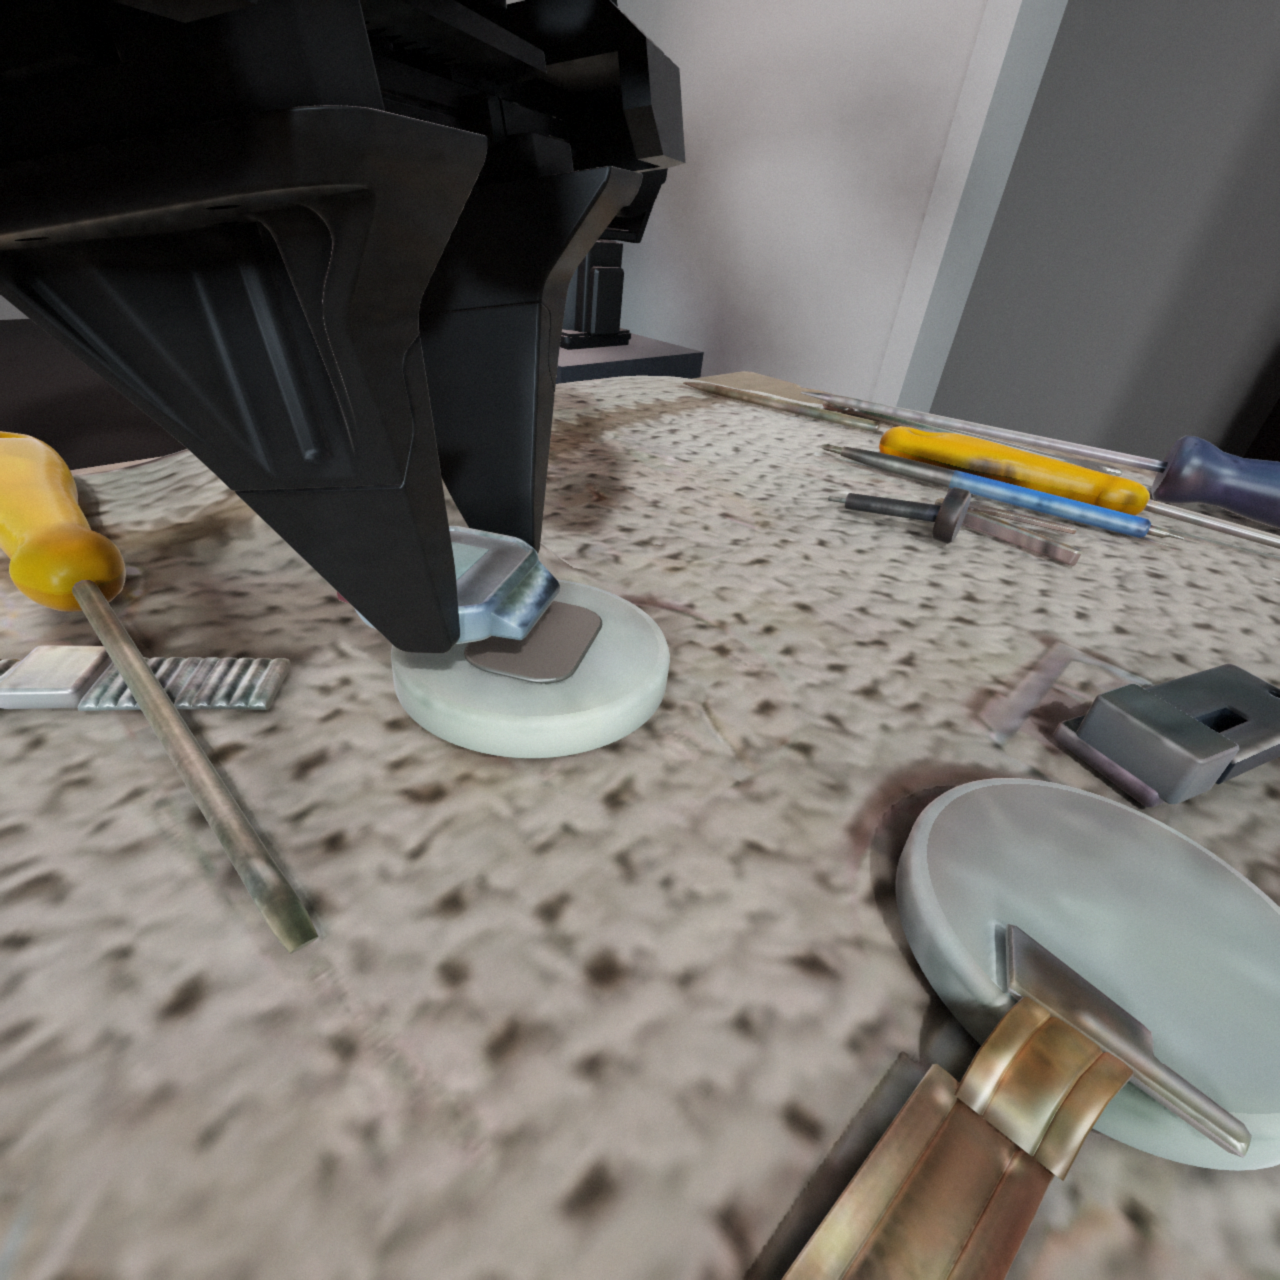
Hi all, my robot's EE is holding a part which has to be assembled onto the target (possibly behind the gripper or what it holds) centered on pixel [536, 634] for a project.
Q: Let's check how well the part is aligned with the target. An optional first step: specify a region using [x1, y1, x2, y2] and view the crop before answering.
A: [240, 430, 710, 900]
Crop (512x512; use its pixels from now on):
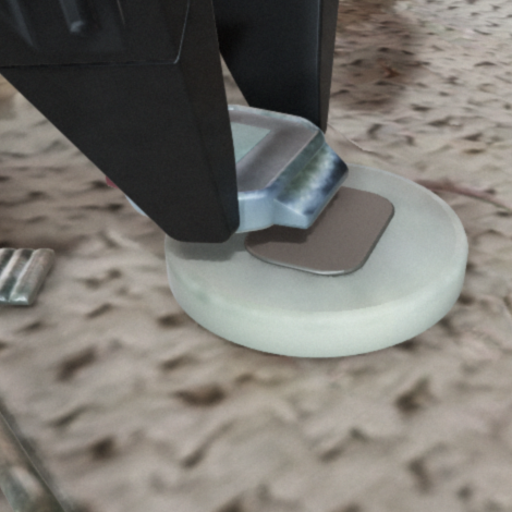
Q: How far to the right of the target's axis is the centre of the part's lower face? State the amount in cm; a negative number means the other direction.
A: -1.7
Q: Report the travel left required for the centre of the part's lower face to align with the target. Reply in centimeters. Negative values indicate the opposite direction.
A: -1.7
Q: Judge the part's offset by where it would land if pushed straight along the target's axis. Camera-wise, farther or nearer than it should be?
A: Farther
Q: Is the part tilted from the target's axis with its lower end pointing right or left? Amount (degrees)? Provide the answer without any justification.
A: right, 1 degree
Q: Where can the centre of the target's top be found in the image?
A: [323, 222]
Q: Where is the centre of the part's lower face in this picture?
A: [231, 181]
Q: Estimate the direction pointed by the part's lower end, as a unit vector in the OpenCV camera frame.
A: [-0.09, 0.84, 0.53]
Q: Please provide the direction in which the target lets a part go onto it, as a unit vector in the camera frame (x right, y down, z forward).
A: [-0.10, 0.84, 0.53]
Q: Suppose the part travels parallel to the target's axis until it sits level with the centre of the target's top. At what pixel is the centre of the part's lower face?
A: [233, 214]
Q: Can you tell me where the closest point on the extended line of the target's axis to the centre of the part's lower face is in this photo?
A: [324, 190]
